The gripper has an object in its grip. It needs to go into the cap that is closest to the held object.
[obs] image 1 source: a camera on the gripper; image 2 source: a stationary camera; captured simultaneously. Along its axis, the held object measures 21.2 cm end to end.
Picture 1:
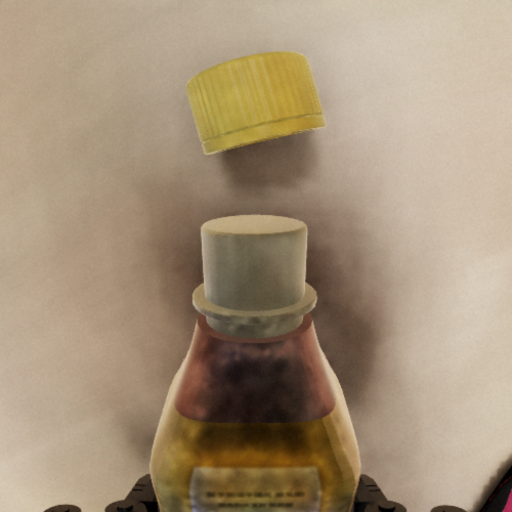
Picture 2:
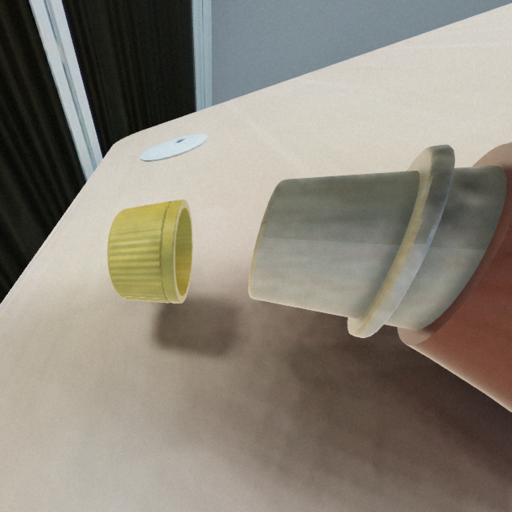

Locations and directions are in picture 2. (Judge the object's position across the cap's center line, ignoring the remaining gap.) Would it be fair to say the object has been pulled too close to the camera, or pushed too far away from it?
pulled
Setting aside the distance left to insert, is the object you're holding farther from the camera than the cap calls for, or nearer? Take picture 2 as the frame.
Nearer
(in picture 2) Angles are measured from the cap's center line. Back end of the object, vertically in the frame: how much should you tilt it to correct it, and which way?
8°, up
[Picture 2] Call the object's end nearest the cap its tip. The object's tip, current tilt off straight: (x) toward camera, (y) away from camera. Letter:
y
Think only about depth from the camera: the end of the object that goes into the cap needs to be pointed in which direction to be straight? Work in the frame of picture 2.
Toward the camera
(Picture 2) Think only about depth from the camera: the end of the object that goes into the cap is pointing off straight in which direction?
Away from the camera
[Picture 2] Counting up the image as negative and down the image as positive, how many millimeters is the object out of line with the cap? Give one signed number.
-1.6 mm
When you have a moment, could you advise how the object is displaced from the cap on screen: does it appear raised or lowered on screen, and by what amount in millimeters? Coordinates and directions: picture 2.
Raised, 1.6 mm
